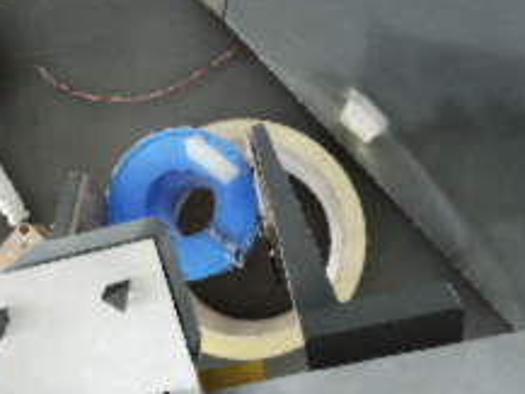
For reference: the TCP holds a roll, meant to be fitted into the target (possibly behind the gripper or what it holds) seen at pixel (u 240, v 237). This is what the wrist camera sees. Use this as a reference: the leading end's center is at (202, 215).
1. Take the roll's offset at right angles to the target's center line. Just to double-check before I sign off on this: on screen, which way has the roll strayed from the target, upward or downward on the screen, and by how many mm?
Upward, 9 mm

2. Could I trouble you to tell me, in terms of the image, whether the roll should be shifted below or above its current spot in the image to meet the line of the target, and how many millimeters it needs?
Below, 9 mm

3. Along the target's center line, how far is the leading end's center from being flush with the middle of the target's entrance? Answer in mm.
Hard to tell when looking along the axis: probably 0 to 12 mm. A side view would help.

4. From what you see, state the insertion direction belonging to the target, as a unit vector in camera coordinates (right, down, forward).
[0.16, 0.06, 0.98]

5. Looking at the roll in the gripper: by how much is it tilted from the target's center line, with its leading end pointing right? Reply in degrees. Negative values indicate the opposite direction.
-1

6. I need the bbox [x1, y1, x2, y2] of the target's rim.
[146, 140, 341, 336]

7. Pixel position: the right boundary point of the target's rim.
(342, 237)

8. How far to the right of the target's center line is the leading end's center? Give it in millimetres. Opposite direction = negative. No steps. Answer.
-16

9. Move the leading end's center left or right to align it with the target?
right

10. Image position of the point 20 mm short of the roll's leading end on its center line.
(193, 210)

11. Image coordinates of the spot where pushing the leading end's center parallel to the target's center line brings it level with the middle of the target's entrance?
(202, 215)

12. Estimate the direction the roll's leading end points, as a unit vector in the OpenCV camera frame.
[0.15, 0.07, 0.99]
